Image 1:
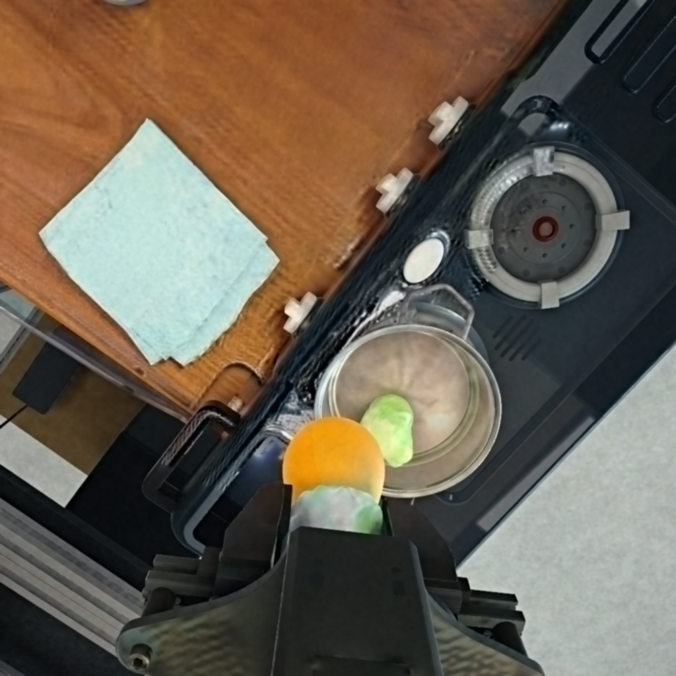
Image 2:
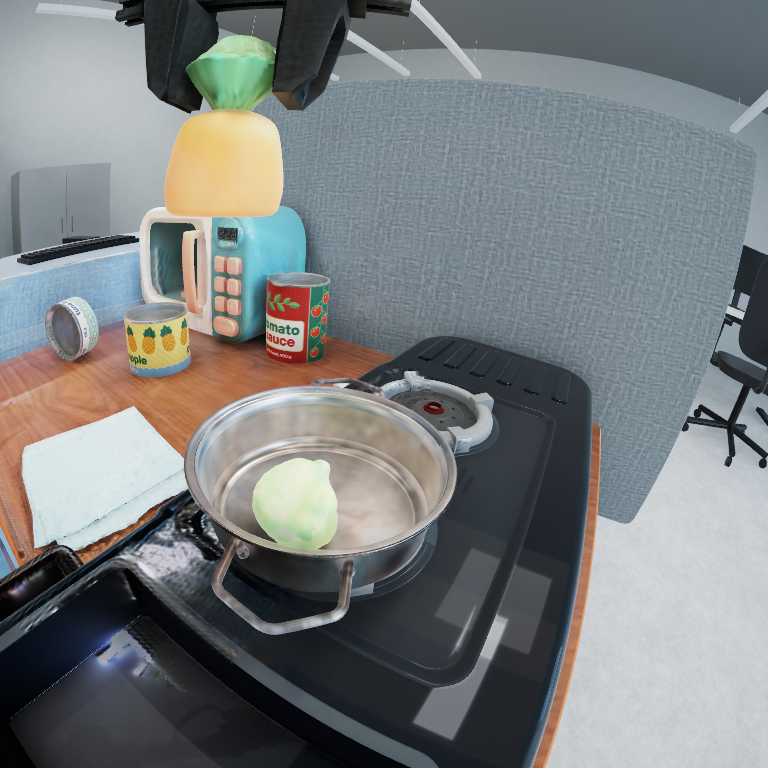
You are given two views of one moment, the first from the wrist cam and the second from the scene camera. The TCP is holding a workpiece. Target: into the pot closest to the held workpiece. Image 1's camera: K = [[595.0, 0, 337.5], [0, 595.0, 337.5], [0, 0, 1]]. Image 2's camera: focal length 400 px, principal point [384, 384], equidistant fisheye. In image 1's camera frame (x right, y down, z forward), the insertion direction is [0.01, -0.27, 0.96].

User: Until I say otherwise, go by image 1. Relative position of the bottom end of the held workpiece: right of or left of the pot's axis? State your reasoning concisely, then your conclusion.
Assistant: Leading end at [333, 457], pot at [407, 415]
Gap along the axis ≈ 79.4 mm
Pushed straight in, it lands at [337, 387]
Its miss has a component of 67.1 px left
Scale that way ≈ 1.89 px/mm
Offset = 67.1 / 1.89 = 35.5 mm
So: Left
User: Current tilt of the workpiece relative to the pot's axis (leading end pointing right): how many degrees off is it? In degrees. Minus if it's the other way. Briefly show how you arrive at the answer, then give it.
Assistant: Leading end at [333, 457]
30 mm back along its center line: [333, 498]
If it were straight, that would be at [331, 497]
The difference has a component of 1.6 px right
At about 2.85 px/mm, that's 1.6 / 2.85 = 0.6 mm
Its rear end leans asin(0.6 / 30) = 1° that way, so its leading end points left
So: -1
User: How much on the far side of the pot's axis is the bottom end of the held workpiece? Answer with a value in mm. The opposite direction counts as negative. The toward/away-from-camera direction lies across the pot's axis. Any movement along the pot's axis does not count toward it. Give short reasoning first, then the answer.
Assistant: Image 1: leading end at [333, 457], pot at [407, 415]
Image 2: leading end at [221, 213], pot at [322, 448]
Let g be the gap along the axis, d the offset away from image 1's camera, and s the offset to the right in image 1
s ≈ -35.5 mm
In image 1 it looks 9.9 mm out along the axis: 0.41 g + 0.91 d + 0.12 s = 9.9
In image 2 it looks 72.1 mm out along the axis: 0.81 g - 0.58 d + 0.1 s = 72.1
Solving: g = 79.0 mm, d = -20.1 mm
So: -20.1
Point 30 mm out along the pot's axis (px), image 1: [413, 439]
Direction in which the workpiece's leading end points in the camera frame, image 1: [-0.01, -0.29, 0.96]
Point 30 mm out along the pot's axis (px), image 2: [325, 374]
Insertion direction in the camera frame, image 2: [-0.12, 0.89, 0.44]
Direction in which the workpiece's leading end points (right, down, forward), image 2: [-0.14, 0.88, 0.45]
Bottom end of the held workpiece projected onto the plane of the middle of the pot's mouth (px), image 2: [227, 422]
